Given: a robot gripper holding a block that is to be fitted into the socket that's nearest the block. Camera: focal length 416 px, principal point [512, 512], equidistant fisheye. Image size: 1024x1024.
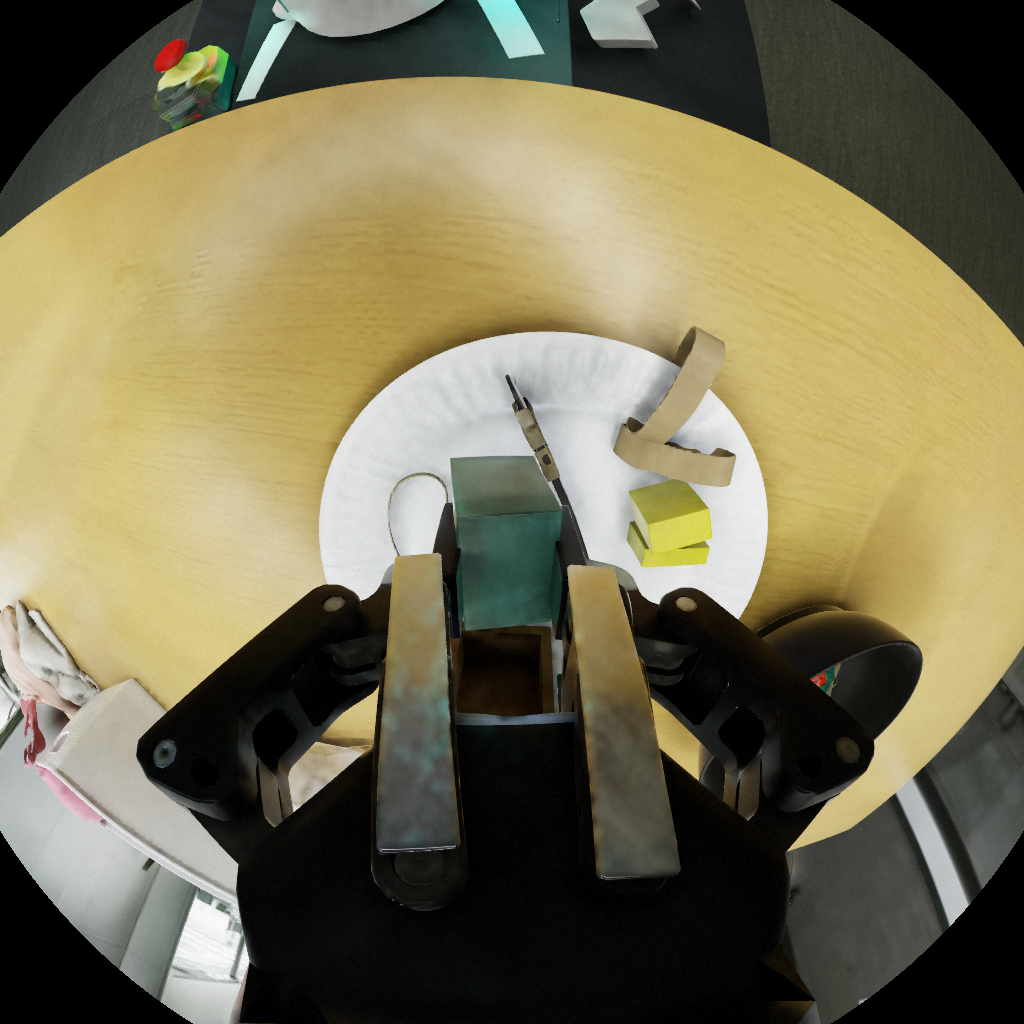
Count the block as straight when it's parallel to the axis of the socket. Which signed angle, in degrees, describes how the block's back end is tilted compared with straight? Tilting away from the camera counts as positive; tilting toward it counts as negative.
-3.4°

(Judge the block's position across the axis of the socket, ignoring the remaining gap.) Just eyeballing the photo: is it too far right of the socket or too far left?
It's too far right.

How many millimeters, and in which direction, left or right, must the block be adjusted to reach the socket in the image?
0.8 mm, left

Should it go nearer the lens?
Yes

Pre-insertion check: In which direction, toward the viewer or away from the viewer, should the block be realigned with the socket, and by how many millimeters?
Toward the viewer, 22.4 mm

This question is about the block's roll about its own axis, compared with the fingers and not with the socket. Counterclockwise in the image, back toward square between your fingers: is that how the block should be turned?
No

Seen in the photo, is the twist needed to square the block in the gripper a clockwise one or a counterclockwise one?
It's a clockwise twist.

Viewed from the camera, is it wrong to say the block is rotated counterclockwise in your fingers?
No

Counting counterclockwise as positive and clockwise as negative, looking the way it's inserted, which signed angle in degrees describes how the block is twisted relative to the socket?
11.7°

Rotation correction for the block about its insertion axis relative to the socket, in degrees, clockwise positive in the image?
+11.7

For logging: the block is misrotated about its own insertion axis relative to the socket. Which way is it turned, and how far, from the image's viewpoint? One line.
counterclockwise 11.7 degrees
